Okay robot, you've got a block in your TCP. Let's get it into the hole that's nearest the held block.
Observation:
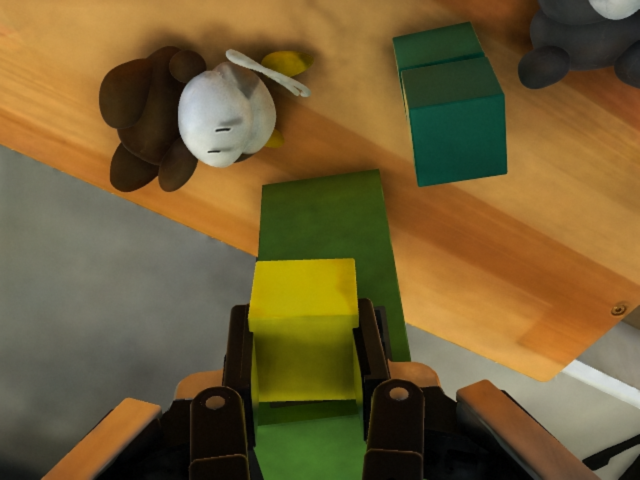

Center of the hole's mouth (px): (330,354)
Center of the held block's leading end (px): (308,368)
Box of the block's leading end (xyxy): [256, 337, 359, 403]
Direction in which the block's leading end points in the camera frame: [0.04, 0.87, 0.50]
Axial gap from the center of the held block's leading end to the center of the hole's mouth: 5 mm
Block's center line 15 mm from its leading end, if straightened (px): (300,332)
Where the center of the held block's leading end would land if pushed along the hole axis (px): (311,379)
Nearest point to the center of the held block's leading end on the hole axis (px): (328,342)
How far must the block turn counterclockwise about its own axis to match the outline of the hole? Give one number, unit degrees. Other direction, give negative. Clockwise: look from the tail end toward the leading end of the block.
+1
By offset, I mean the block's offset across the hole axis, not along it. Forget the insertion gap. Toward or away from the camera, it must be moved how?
Away from the camera
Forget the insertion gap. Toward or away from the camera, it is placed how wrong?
Too much toward the camera
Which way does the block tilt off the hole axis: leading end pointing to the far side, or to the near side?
Near side
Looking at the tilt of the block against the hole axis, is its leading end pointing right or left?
Left
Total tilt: 10°
